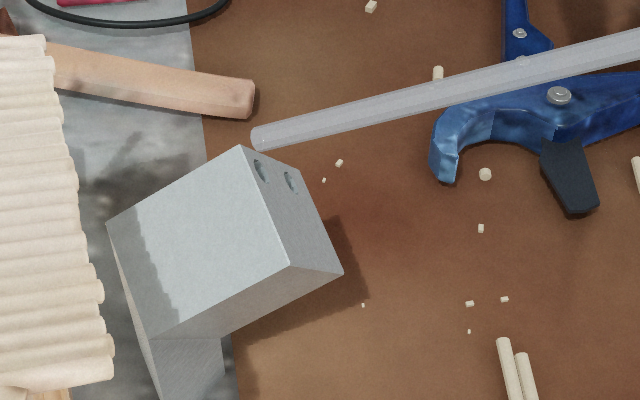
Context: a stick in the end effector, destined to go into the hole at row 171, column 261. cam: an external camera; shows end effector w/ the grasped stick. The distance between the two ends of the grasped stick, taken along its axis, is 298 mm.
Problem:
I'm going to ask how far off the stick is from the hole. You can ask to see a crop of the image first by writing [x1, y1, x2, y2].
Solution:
[170, 30, 350, 210]
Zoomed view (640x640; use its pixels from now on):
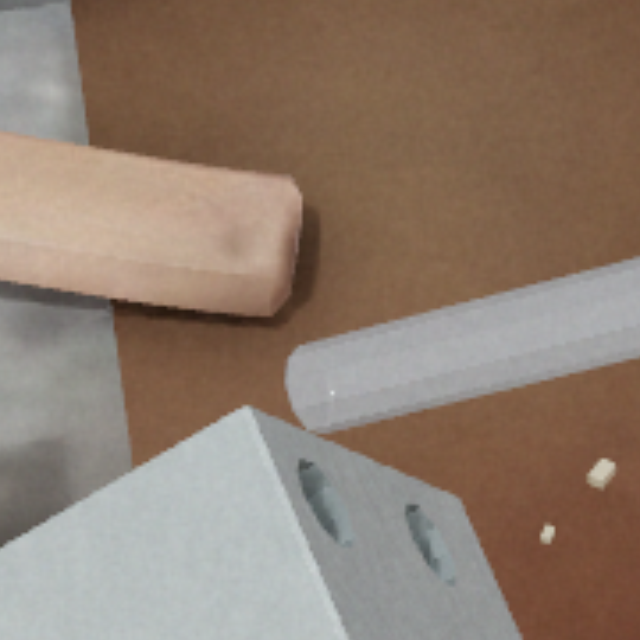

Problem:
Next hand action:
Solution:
Swing the stick's rear end 14° up in the image and 13° away from the camera, pivoting on its leading end. Move the stick 8.3 mm down in the image and 6.5 mm towards the camera. Then guide it straight in.

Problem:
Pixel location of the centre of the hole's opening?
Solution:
(326, 503)

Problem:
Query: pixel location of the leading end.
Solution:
(307, 390)

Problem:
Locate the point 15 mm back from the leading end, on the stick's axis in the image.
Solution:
(473, 349)

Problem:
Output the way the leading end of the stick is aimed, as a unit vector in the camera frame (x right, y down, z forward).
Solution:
[-0.88, 0.18, 0.44]

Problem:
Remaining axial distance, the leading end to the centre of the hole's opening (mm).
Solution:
1.3 mm

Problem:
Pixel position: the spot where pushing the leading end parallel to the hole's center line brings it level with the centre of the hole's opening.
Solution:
(294, 398)
